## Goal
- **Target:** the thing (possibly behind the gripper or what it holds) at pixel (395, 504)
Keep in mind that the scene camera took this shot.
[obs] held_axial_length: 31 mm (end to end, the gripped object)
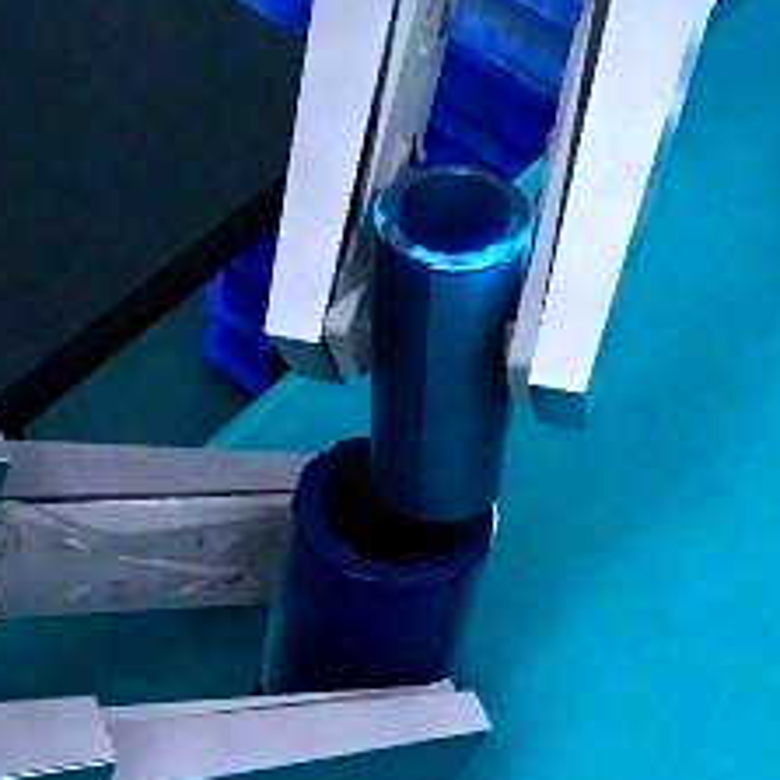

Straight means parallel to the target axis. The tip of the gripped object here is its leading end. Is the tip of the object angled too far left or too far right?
Too far right
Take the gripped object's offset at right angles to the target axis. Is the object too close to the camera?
No.
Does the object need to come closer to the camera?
Yes.
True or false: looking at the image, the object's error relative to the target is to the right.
True
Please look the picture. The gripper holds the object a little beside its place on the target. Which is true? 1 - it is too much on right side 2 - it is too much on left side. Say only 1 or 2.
1
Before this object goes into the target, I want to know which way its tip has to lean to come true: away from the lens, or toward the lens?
Toward the lens
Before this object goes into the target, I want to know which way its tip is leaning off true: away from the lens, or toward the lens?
Away from the lens
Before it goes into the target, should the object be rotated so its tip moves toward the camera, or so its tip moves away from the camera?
It should be rotated so its tip moves toward the camera.
